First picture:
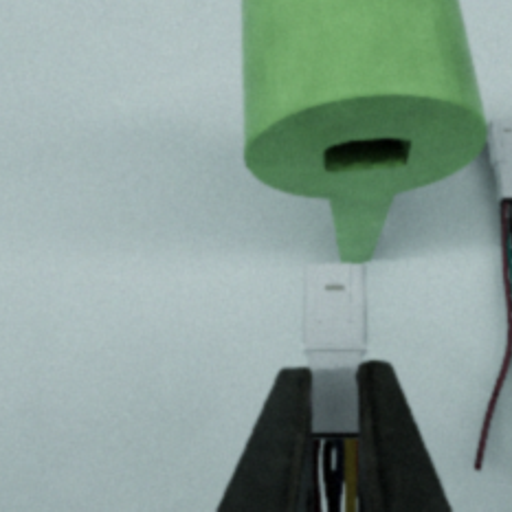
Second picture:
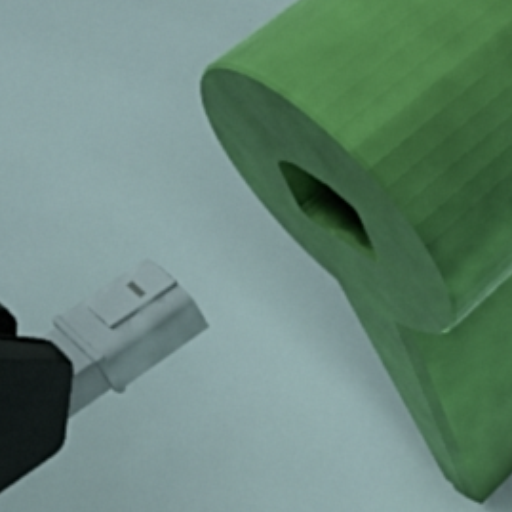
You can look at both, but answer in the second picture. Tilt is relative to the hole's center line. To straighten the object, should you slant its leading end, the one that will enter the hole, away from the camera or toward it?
away
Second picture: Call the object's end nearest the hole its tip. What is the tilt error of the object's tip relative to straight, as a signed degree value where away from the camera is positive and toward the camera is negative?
-5°
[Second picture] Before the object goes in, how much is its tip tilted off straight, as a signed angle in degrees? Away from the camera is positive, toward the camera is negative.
-5°
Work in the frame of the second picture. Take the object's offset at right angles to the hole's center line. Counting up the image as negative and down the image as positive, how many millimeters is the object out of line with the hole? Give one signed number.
-3.8 mm
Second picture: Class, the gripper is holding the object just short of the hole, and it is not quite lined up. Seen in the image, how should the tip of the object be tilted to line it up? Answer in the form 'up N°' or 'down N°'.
up 6°
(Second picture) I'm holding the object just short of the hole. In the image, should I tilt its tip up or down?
Up
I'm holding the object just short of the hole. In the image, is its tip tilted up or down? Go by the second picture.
Down
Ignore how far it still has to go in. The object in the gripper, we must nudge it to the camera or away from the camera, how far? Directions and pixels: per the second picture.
To the camera, 7.3 mm.
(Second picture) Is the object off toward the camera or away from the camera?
away from the camera
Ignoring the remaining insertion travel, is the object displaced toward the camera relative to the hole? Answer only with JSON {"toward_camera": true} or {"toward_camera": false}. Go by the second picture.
{"toward_camera": false}
